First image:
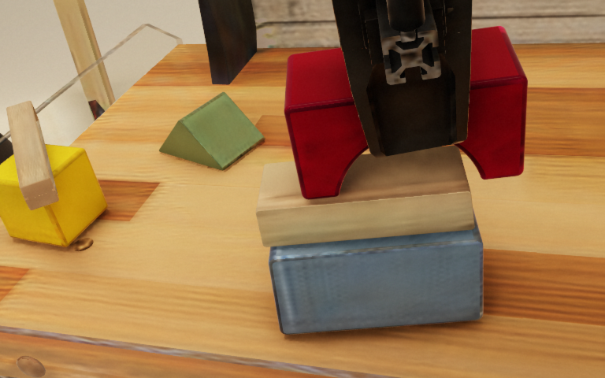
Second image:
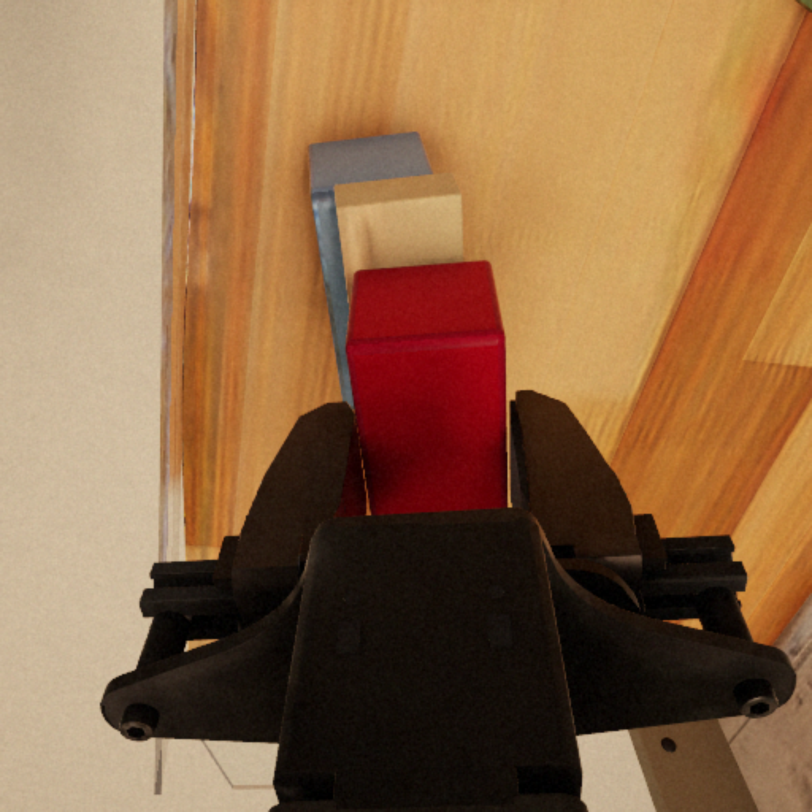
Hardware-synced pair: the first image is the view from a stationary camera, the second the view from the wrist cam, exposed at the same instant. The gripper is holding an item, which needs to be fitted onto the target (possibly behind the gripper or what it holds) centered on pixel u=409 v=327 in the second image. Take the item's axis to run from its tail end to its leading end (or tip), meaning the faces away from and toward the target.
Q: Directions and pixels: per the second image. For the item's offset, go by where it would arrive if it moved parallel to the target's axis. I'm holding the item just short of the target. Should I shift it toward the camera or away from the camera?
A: I should shift it toward the camera.

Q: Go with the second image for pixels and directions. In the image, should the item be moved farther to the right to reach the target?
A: No

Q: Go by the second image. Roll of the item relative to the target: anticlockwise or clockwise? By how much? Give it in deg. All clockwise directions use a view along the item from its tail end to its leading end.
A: anticlockwise, 1°

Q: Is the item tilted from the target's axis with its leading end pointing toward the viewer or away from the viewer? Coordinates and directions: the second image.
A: away
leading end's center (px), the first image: [406, 158]
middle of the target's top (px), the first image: [360, 175]
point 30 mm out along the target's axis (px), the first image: [349, 81]
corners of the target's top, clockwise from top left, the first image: [262, 162], [459, 142], [472, 191], [253, 211]
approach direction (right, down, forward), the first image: [0.14, 0.83, 0.55]
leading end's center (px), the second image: [431, 380]
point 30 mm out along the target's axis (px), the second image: [425, 409]
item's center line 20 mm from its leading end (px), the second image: [433, 434]
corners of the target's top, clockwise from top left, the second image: [334, 207], [463, 193], [470, 425], [364, 438]
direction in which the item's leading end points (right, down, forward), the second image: [0.00, -0.59, 0.81]
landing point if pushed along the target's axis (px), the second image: [430, 376]
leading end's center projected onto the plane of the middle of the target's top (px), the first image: [407, 164]

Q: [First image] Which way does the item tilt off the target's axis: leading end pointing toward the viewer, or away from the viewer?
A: away
